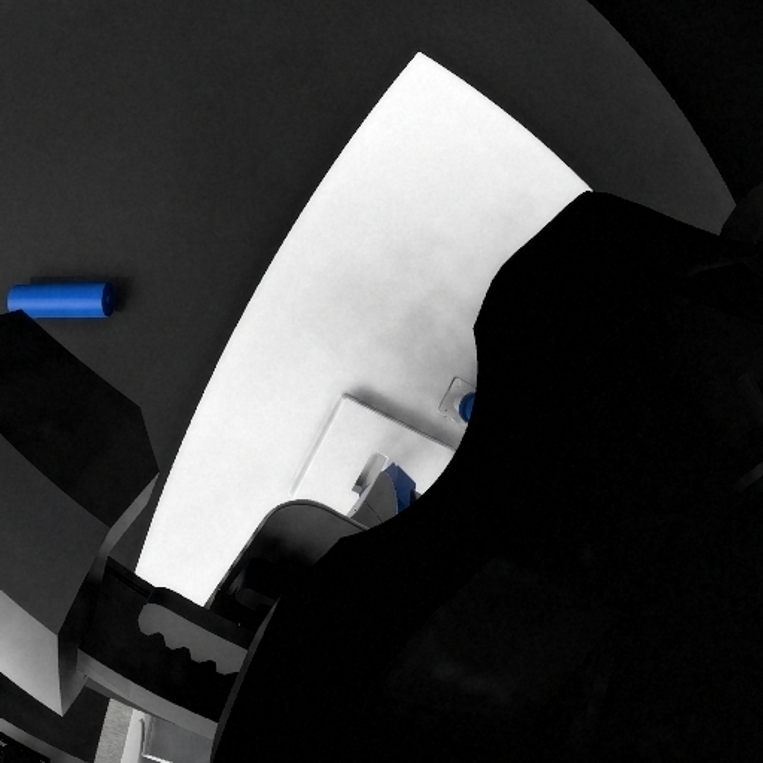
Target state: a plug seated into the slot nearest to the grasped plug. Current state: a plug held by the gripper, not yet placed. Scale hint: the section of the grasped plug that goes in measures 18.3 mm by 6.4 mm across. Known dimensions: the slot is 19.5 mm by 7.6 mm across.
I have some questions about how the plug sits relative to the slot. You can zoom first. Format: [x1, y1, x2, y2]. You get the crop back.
[310, 400, 460, 550]
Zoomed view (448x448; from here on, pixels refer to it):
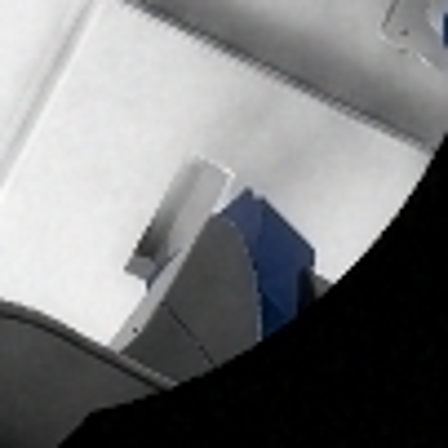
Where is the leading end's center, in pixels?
(212, 250)
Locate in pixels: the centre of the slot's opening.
(178, 222)
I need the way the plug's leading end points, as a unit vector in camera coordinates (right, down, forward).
[-0.14, -0.12, 0.98]
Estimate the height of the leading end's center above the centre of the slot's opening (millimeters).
14.5 mm
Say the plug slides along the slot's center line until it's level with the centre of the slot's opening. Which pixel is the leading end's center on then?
(185, 209)
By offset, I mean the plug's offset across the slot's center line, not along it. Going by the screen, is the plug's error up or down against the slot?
The error is up on the screen.
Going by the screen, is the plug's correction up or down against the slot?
The correction is down on the screen.
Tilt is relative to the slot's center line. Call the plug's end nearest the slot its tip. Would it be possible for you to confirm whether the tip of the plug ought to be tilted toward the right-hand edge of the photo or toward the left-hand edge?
It ought to be tilted toward the left-hand edge.
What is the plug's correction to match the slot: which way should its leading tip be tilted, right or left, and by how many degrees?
Left, 8 degrees
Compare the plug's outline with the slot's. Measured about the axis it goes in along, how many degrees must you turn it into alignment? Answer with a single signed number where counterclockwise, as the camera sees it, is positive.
+18 degrees
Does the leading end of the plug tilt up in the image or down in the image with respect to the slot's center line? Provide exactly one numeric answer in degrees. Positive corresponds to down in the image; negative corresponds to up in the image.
2
